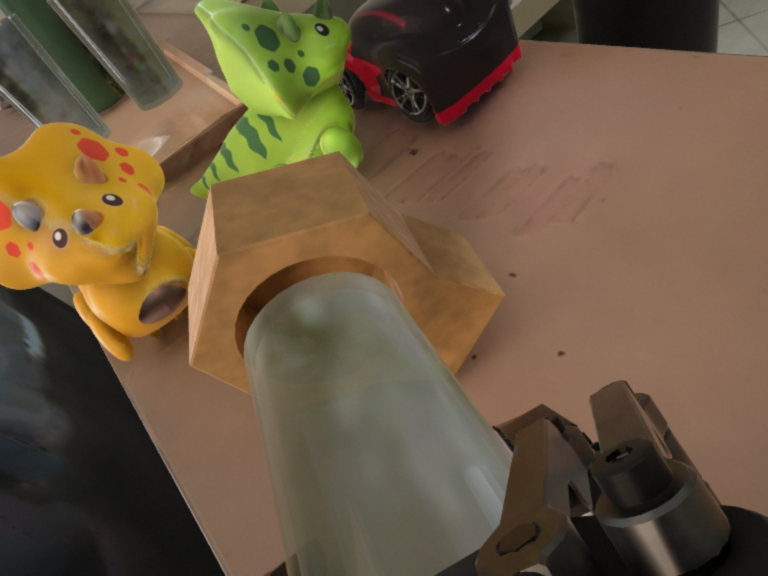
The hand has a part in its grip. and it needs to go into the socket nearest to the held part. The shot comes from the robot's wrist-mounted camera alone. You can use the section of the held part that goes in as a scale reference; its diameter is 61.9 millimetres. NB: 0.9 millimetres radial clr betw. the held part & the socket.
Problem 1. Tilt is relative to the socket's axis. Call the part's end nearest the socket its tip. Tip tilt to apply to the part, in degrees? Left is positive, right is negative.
-5°
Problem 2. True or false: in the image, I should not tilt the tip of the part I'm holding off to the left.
True
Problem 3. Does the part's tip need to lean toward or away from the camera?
It needs to lean toward the camera.
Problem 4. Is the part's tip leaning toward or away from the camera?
It's leaning away from the camera.
